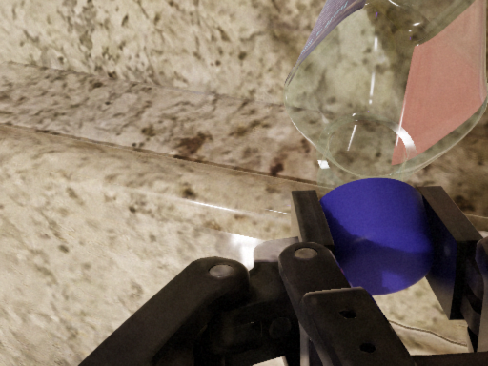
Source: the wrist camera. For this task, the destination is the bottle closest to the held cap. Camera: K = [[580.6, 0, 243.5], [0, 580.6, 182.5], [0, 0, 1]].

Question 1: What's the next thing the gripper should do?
Tilt the held cap's back end 19 degrees left and 8 degrees towards the camera, pivoting on its leading end. Shift the held cap 0.0044 m left and 0.0013 m away from the camera. Then slide it straight on.
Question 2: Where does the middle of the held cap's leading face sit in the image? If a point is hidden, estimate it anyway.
(367, 212)
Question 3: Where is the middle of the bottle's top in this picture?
(358, 183)
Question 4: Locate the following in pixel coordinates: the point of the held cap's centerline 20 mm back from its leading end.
(379, 273)
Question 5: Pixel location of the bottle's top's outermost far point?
(351, 213)
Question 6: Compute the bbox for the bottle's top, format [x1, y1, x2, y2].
[316, 149, 401, 215]
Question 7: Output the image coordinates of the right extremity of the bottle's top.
(400, 193)
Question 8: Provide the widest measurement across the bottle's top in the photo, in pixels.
86 px
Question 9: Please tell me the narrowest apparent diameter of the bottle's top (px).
64 px
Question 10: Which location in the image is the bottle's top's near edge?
(365, 151)
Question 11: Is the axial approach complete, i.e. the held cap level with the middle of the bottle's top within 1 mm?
No
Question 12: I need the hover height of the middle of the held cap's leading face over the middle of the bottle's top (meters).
0.0127 m
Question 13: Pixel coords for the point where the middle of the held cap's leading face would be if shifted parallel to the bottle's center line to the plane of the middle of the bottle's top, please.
(373, 184)
